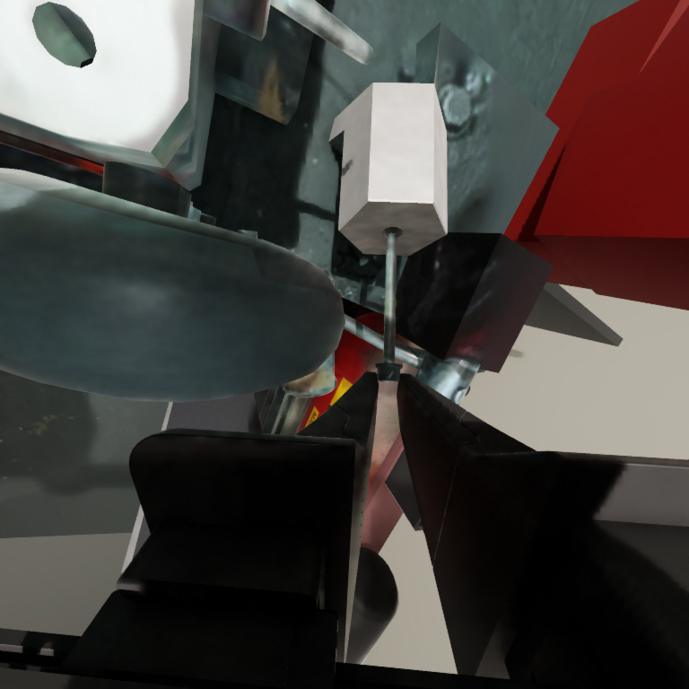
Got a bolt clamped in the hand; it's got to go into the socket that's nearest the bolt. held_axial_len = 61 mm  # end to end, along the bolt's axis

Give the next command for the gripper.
Swing the bolt's tail end 2° further from the camera, pivoting on its leading end. Then guide it straight in.
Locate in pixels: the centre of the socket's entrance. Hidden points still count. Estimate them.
(392, 232)
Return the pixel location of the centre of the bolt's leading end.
(391, 235)
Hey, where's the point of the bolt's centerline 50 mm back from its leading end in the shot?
(389, 353)
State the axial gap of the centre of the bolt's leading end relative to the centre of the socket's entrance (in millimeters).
1 mm
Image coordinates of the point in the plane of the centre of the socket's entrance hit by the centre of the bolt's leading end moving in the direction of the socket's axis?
(391, 232)
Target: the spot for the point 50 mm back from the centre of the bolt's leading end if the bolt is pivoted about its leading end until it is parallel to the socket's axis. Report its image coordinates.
(388, 354)
